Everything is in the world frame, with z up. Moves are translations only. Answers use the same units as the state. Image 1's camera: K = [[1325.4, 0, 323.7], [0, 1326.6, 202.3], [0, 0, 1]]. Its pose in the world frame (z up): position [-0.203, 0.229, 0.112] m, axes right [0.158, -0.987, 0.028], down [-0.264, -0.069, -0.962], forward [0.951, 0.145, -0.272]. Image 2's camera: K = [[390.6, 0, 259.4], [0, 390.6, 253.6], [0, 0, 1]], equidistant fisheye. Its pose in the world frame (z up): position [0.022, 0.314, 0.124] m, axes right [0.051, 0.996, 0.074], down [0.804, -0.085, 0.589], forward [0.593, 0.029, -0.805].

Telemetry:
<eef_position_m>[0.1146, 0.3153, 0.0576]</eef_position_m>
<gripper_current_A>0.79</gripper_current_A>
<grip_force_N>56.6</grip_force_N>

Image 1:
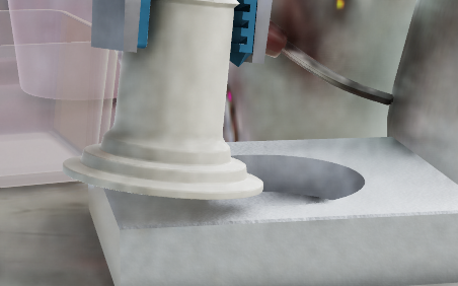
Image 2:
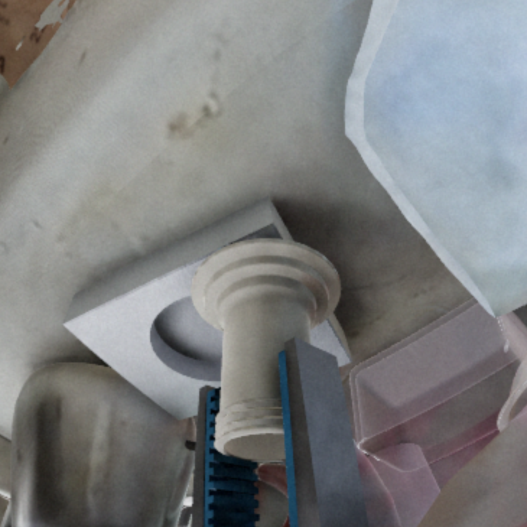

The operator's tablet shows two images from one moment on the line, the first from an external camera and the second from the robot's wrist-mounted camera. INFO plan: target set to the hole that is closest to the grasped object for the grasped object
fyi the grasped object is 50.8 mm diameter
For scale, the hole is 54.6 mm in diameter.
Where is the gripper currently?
[0.1146, 0.3153, 0.0576]

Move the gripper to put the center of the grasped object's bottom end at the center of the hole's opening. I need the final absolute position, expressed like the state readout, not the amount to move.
[0.1442, 0.2948, 0.0518]
